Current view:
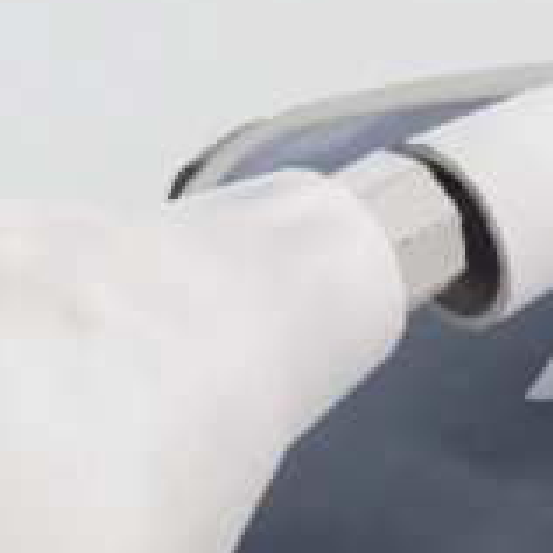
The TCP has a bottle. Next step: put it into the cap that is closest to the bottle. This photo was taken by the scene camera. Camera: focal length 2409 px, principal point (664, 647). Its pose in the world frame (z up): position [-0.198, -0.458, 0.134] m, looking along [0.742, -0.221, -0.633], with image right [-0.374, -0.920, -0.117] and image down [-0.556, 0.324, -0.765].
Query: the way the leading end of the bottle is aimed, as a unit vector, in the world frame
[0.49, -0.87, -0.08]
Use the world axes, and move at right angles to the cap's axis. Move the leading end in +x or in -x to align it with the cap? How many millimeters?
-x, 1.6 mm
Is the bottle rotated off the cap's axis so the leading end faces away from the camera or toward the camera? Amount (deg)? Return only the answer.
Away, 6.0°
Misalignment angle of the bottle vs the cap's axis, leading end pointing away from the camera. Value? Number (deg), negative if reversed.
6.0
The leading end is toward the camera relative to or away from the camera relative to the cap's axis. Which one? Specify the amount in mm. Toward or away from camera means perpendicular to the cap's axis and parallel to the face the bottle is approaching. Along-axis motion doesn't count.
Away, 0.7 mm
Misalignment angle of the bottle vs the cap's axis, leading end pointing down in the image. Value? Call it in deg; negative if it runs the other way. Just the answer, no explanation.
-1.9
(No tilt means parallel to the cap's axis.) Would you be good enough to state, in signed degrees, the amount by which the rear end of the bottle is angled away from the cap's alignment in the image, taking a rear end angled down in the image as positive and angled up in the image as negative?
+1.9°
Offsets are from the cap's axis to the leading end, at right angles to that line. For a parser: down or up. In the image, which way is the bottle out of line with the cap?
up
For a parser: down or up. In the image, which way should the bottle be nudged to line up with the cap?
down
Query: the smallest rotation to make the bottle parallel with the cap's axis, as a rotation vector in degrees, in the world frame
[-2, 0, -6]
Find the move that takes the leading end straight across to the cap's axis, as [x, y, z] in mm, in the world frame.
[-1.6, -0.6, -1.4]
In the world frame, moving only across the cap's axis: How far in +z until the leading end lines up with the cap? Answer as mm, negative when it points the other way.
-1.4
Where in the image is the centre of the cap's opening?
(441, 237)
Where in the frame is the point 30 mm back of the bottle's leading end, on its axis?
(115, 387)
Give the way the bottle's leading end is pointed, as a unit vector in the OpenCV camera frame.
[0.62, -0.49, 0.61]
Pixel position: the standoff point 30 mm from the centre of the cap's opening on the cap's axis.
(125, 400)
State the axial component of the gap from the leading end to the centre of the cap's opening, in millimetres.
1.5 mm
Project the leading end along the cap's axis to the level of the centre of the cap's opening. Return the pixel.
(424, 215)
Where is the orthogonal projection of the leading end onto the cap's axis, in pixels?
(427, 245)
